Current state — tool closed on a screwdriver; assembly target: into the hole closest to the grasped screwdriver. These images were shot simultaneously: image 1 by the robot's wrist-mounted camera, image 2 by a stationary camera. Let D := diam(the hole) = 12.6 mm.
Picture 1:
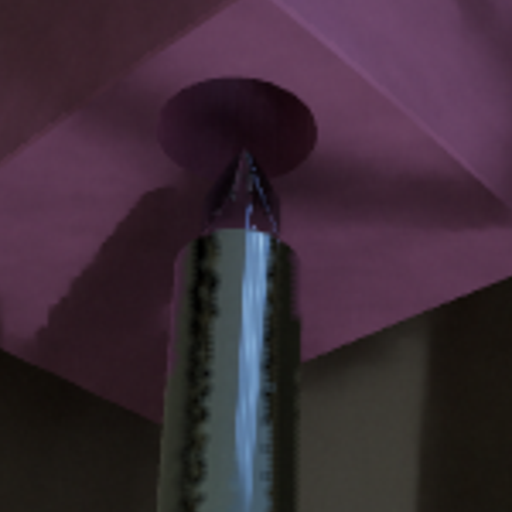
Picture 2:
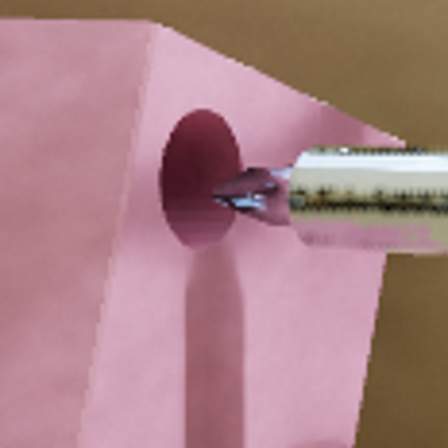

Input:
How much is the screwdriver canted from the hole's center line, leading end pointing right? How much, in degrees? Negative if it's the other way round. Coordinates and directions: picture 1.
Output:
0
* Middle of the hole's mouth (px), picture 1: [236, 132]
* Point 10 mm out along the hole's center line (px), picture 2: [292, 182]
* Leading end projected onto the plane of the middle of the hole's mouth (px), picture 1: [244, 150]
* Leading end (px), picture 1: [244, 153]
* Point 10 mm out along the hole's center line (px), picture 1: [230, 232]
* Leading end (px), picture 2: [214, 195]
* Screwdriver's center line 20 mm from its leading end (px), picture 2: [397, 199]
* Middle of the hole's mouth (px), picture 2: [201, 179]
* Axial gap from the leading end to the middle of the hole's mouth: 0.0003 m
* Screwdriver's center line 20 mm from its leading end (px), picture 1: [234, 364]
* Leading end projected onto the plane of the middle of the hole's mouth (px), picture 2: [211, 195]
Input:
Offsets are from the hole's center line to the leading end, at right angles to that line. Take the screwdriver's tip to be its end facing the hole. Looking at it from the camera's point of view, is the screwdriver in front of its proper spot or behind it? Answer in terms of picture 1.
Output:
behind
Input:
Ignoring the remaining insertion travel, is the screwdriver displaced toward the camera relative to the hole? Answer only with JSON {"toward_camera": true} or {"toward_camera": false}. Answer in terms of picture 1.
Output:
{"toward_camera": false}
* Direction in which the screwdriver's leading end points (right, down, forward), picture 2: [-0.85, -0.02, 0.53]
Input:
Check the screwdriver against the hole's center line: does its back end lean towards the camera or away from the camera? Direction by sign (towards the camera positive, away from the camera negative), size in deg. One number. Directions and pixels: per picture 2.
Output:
0
